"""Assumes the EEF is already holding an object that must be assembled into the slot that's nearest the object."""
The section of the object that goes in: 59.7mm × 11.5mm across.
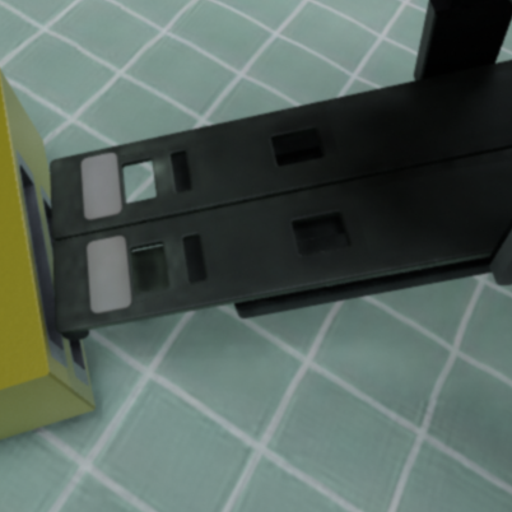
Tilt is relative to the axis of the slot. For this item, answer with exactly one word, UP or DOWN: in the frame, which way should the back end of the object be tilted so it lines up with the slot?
UP
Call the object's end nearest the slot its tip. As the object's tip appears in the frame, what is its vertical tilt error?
Tip tilted up
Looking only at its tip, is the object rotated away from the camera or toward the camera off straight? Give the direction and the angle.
Away from the camera, 5°
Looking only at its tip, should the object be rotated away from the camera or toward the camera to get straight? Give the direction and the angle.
Toward the camera, 5°
